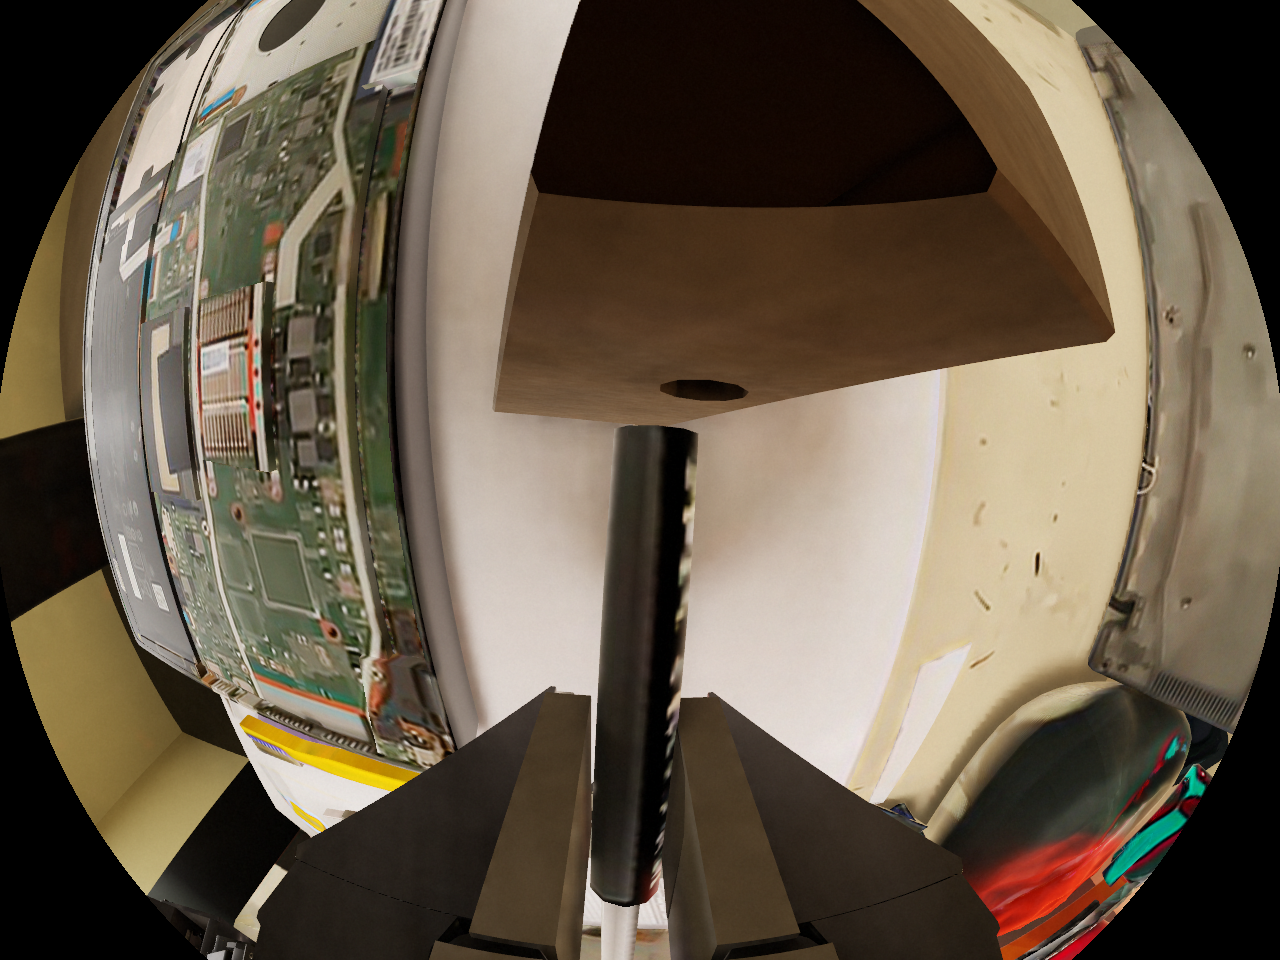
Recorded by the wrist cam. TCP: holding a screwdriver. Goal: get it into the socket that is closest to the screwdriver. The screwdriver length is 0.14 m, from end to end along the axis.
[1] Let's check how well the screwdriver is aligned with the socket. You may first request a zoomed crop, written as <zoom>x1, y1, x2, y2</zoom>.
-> <zoom>410, 220, 900, 710</zoom>
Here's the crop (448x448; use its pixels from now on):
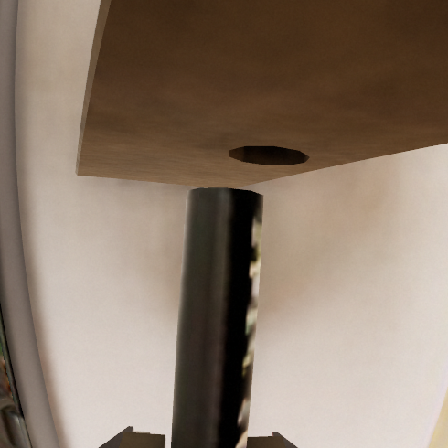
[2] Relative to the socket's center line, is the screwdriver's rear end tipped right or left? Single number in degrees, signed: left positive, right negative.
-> -0.1
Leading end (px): (226, 192)
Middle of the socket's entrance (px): (269, 156)
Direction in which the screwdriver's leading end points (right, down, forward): [0.06, -1.00, -0.02]
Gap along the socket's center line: 4.9 mm
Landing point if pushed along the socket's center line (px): (228, 153)
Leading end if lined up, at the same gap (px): (267, 195)
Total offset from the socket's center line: 5.1 mm
